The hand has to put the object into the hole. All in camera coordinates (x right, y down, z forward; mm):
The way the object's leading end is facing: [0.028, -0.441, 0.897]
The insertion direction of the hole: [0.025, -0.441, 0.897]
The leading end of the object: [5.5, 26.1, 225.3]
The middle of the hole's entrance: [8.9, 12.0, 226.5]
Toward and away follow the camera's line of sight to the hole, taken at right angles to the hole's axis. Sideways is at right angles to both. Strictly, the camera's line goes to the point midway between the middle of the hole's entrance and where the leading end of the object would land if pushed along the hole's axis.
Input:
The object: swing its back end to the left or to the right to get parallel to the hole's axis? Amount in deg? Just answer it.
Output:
0°

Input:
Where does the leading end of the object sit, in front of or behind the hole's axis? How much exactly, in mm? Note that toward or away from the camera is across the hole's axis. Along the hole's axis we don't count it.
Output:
behind, 12.1 mm

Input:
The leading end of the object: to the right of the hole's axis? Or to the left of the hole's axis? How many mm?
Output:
left, 3.5 mm
